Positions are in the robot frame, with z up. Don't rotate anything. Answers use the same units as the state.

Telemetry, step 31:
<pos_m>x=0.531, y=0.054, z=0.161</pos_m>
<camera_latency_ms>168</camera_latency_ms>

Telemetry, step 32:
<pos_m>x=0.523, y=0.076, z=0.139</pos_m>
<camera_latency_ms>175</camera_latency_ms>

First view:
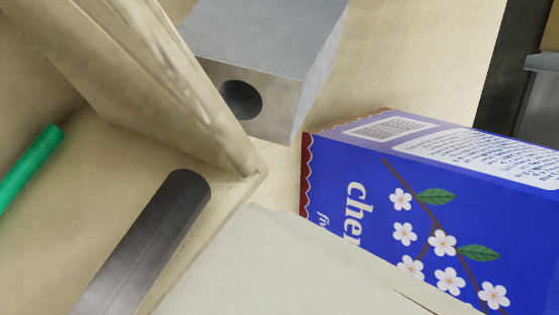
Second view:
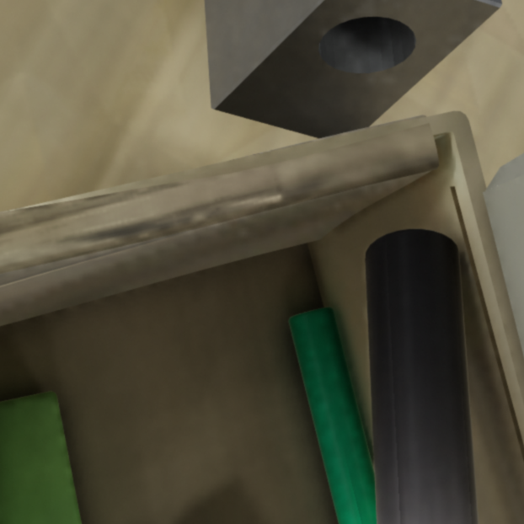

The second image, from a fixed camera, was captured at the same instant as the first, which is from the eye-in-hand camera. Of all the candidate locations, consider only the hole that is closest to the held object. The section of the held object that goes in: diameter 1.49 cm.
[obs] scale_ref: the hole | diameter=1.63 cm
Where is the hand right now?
x=0.523, y=0.076, z=0.139
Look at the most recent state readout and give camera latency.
175 ms
